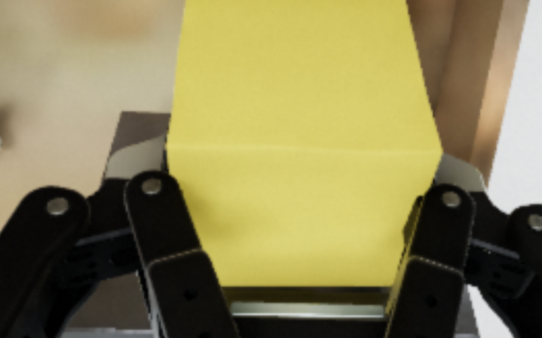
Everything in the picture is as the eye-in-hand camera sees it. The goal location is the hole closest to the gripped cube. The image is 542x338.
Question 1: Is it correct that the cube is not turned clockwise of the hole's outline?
Yes
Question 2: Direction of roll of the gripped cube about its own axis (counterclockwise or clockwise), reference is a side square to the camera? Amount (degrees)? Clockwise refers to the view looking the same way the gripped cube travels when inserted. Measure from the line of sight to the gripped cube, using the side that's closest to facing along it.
5.8 degrees counterclockwise
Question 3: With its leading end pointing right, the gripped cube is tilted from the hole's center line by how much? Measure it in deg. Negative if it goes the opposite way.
-0.8
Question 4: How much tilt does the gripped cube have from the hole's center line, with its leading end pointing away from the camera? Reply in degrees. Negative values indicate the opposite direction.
5.3
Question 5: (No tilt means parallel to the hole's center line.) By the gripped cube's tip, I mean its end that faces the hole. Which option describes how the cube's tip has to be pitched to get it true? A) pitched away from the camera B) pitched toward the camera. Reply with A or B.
B
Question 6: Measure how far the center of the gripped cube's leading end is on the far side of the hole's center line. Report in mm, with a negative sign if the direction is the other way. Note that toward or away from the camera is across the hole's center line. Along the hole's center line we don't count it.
-0.4
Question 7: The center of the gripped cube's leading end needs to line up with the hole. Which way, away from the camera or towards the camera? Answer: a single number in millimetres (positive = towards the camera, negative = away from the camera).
-0.4
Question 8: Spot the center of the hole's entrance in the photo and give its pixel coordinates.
(294, 206)
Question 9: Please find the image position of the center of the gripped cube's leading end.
(286, 200)
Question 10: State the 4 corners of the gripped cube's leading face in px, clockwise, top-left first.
(198, 126), (369, 130), (392, 288), (182, 288)
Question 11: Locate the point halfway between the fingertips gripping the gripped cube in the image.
(294, 93)
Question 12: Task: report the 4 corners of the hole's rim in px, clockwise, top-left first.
(205, 135), (380, 142), (403, 293), (185, 289)
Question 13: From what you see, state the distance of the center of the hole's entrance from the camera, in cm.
20.6 cm
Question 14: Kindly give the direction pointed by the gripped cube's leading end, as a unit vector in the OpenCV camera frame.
[-0.08, 0.66, 0.74]
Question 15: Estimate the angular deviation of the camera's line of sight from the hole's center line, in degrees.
41.1
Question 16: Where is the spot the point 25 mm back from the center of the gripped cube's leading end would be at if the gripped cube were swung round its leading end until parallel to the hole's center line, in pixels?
(291, 143)
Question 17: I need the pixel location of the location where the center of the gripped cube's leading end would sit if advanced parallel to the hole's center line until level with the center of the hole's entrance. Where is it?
(286, 206)
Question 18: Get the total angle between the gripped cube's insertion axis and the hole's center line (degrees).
5.4
